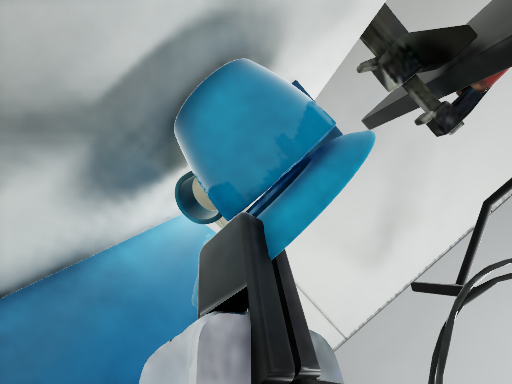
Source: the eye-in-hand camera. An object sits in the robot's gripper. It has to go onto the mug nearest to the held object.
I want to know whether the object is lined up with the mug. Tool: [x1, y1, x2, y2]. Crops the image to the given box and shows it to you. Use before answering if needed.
[160, 70, 430, 340]
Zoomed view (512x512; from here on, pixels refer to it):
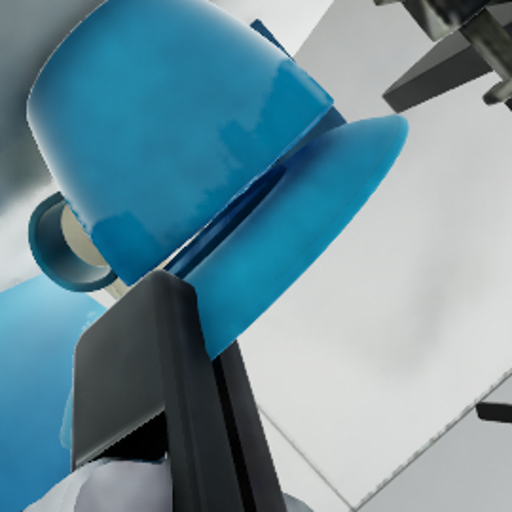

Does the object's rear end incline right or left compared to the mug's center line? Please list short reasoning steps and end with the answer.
Leading end at [195, 242]
10 mm back along its center line: [225, 273]
If it were straight, that would be at [224, 274]
The difference has a component of 1.2 px right
At about 4.27 px/mm, that's 1.2 / 4.27 = 0.3 mm
Its rear end leans asin(0.3 / 10) = 2° that way, so its leading end points left
Answer: right

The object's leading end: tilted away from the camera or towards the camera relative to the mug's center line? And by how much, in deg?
away, 1 degree

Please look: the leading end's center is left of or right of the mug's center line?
left

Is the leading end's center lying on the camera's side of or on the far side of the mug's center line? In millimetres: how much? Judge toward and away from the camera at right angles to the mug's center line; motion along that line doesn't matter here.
Unclear from this view: somewhere between 2.0 mm to the camera's side and 22.0 mm to the far side. A closer look or another angle would help.

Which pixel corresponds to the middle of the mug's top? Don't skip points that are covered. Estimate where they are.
[227, 196]

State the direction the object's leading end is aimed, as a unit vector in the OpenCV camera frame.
[-0.69, -0.72, -0.02]

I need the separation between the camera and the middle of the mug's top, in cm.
10.1 cm

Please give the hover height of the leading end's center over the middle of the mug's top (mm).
3.3 mm

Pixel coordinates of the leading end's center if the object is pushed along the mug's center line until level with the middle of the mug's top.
[186, 232]
